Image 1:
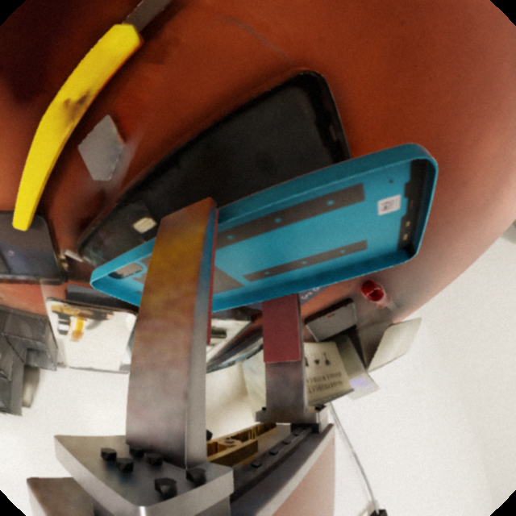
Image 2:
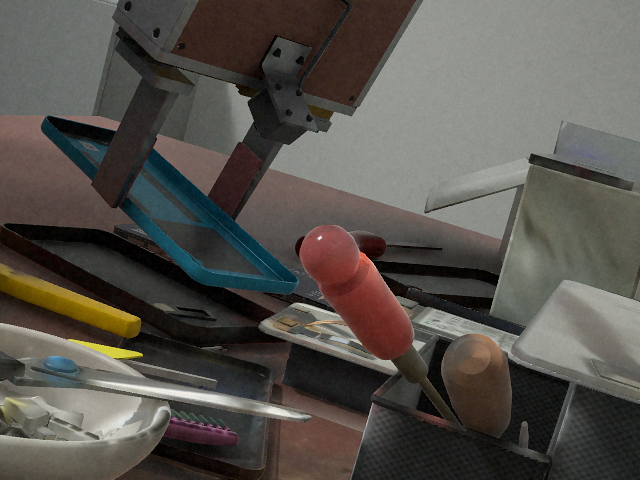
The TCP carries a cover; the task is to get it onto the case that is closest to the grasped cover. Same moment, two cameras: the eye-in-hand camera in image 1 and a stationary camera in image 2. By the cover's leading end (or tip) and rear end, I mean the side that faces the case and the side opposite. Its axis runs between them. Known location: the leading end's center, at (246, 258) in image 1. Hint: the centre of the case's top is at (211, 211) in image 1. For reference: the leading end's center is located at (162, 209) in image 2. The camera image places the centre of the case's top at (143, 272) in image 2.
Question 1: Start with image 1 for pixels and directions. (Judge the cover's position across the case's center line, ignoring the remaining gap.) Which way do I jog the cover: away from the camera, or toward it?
toward

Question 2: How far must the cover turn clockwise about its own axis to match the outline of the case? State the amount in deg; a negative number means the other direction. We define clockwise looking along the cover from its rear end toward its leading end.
-1

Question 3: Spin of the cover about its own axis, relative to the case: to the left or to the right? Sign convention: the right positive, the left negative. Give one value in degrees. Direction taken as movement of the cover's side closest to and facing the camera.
+1

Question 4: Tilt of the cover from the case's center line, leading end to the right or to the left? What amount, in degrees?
right, 12°

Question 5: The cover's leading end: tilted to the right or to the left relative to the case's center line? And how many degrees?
right, 12°

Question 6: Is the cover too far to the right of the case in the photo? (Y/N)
Y

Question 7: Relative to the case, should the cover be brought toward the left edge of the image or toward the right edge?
It should be brought toward the left edge.

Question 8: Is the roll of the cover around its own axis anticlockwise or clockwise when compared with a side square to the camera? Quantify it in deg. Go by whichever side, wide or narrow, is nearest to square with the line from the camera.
anticlockwise, 27°

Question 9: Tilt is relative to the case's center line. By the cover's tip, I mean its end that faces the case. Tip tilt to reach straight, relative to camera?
9° away from the camera.

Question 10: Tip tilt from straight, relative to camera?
9° toward the camera.
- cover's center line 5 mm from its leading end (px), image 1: (247, 267)
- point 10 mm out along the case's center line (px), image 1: (213, 222)
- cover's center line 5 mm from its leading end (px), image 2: (166, 201)
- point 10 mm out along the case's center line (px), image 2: (147, 254)
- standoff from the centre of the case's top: 33.8 mm
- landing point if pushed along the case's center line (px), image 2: (147, 268)
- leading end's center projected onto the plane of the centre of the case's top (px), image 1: (232, 213)

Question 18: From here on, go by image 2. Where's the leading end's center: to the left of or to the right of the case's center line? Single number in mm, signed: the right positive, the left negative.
+1.6

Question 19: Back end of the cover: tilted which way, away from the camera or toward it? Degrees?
Toward the camera, 8°

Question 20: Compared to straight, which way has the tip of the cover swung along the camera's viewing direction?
Away from the camera
